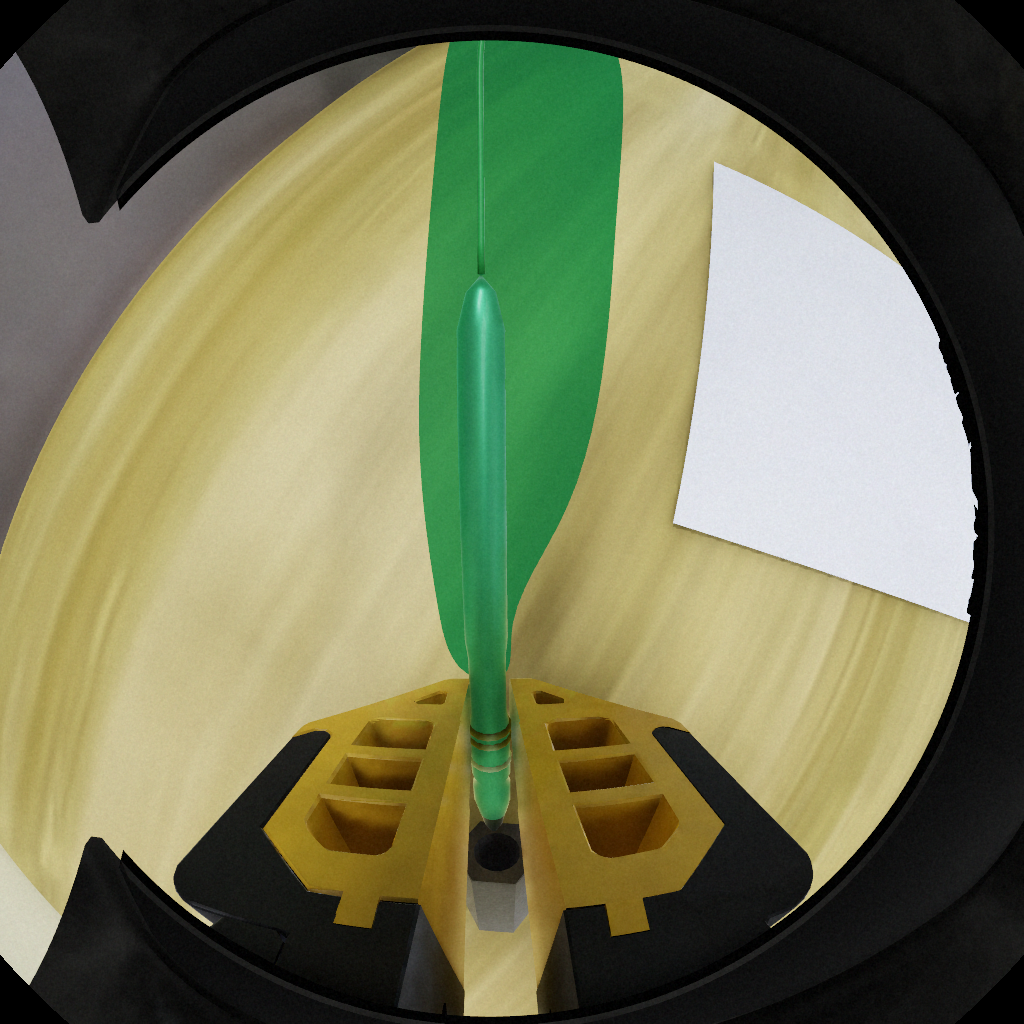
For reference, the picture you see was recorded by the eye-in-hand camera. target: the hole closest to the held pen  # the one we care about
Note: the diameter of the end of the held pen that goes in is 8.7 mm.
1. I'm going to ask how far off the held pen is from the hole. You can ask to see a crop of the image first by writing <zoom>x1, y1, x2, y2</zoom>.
<zoom>410, 740, 570, 900</zoom>
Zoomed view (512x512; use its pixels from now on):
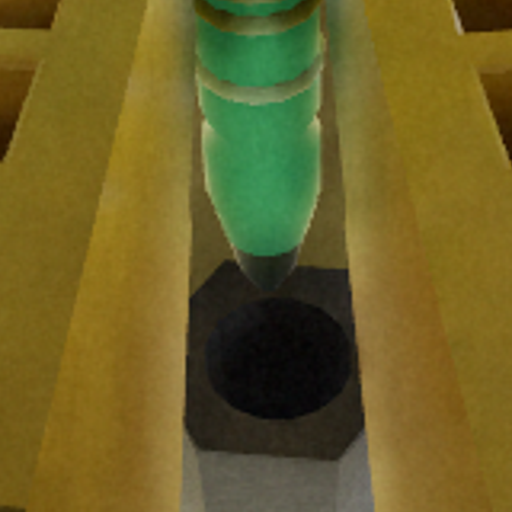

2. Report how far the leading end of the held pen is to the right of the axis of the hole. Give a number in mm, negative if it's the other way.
-1

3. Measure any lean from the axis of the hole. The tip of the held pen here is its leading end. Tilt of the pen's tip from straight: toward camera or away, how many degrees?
Toward, 6°

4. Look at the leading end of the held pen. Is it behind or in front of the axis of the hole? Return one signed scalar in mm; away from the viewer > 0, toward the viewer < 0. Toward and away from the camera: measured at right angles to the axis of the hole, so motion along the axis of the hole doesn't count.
+4

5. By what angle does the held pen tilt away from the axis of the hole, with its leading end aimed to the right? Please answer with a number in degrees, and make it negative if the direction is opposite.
0

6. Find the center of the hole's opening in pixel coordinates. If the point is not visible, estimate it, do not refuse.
(278, 357)

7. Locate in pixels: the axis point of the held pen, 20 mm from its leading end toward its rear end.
(261, 139)

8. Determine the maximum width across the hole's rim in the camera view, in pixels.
149

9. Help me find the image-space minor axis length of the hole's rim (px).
121

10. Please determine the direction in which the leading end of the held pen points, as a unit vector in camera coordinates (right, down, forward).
[0.00, 0.96, 0.29]

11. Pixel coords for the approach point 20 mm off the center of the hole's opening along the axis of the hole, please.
(274, 247)

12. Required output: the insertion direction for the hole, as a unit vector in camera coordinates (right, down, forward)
[-0.01, 0.92, 0.38]

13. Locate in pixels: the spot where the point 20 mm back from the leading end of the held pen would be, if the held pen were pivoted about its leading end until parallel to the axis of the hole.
(264, 159)

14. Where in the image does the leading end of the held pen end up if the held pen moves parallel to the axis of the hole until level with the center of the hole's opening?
(269, 318)
